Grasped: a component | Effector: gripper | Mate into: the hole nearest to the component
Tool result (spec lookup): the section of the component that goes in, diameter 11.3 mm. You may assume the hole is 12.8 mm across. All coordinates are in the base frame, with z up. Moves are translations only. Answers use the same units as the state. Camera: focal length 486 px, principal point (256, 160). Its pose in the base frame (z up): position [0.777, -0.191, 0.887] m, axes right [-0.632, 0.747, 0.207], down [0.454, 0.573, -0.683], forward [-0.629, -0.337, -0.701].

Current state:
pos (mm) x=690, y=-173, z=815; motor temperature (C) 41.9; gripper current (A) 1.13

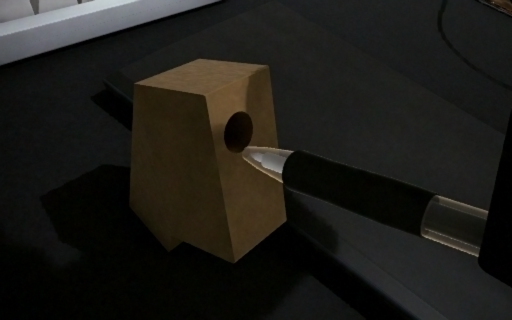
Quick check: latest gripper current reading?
1.13 A
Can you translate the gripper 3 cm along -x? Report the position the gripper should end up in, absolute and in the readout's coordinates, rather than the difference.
x=660, y=-173, z=815
